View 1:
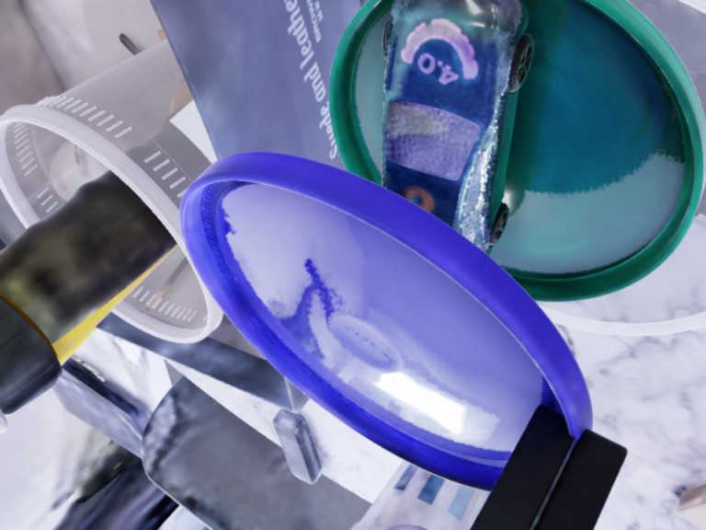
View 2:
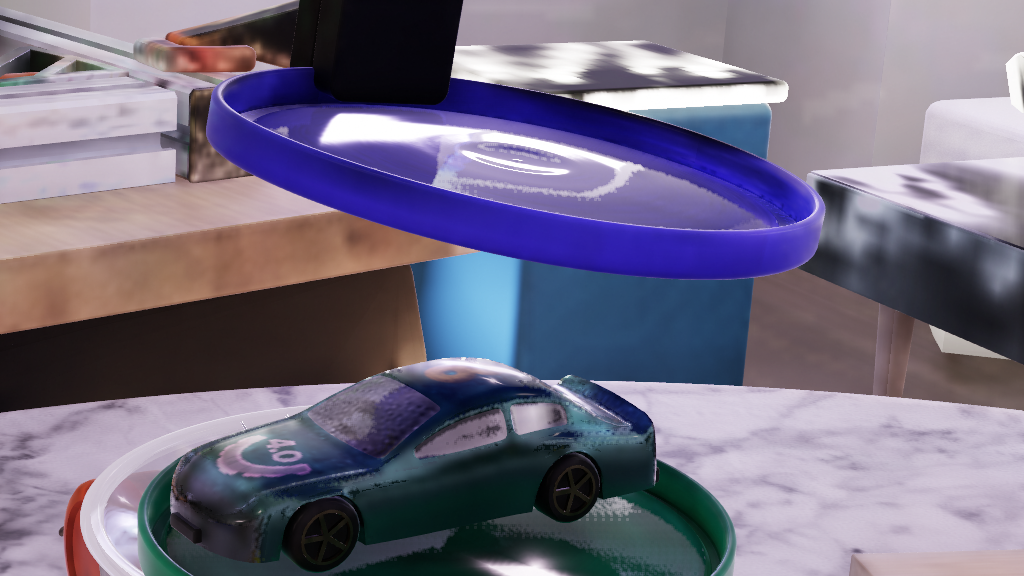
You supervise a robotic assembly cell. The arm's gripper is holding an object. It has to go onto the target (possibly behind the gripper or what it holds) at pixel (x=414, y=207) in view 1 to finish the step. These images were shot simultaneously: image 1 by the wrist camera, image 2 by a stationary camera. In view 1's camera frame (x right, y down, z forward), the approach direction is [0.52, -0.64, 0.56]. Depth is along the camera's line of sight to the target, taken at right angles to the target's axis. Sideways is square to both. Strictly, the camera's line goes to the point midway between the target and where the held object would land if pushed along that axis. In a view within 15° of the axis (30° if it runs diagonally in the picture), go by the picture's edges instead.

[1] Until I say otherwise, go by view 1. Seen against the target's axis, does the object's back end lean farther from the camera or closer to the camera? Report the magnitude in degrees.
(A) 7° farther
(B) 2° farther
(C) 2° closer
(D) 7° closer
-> A
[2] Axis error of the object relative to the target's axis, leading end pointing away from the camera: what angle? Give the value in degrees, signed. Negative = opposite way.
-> -7
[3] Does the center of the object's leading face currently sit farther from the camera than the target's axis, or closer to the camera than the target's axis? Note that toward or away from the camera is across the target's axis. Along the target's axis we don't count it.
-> farther
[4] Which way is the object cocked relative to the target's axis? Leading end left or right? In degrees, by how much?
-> 0°
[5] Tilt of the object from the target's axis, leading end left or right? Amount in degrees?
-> 0°
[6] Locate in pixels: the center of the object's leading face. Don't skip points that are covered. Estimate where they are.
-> (376, 325)
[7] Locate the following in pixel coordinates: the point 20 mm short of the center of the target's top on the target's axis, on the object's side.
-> (365, 269)
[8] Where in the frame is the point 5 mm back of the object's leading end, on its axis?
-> (361, 344)
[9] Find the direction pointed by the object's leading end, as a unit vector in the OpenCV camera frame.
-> [0.56, -0.69, 0.46]
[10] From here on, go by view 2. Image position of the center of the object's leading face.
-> (511, 188)
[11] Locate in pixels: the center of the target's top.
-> (466, 372)
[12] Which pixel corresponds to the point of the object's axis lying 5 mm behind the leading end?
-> (518, 154)
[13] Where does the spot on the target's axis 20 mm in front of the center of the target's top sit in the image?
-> (475, 234)
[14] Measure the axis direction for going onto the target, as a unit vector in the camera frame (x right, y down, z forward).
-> [-0.07, 0.96, 0.27]
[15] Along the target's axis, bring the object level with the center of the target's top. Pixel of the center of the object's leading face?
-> (499, 354)
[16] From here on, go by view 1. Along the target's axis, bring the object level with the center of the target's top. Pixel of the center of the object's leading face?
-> (433, 245)
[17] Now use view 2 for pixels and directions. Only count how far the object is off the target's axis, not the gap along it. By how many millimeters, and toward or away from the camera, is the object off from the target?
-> 9 mm away from the camera.
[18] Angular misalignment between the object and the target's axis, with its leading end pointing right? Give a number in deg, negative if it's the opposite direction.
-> -7
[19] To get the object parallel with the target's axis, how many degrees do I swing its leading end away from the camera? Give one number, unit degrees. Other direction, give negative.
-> 1
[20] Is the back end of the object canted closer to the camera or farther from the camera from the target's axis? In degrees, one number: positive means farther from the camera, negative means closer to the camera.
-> 1
